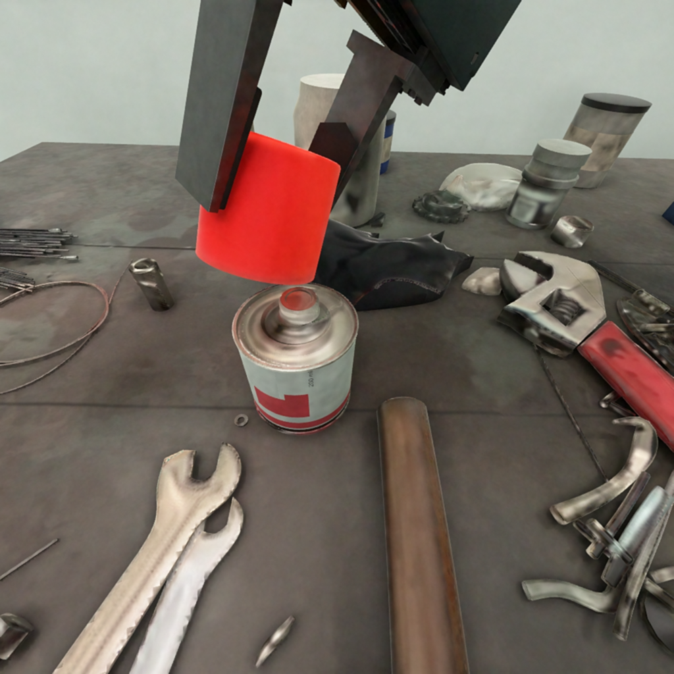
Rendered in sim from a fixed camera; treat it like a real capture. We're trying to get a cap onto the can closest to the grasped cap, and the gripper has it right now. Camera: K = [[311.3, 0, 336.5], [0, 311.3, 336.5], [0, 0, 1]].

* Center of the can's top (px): (298,298)
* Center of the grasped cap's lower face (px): (258,262)
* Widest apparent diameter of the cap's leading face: 122 px
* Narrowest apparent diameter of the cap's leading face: 32 px
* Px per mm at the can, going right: 1.8
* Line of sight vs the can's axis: 49°
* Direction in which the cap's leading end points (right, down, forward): [-0.28, 0.86, 0.42]
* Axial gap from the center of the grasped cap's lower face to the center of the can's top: 23 mm
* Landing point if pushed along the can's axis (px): (265,298)
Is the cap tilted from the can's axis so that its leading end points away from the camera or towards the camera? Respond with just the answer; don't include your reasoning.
Towards
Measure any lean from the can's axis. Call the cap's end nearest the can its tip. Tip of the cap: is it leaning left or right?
Left.
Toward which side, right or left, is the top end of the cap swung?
right
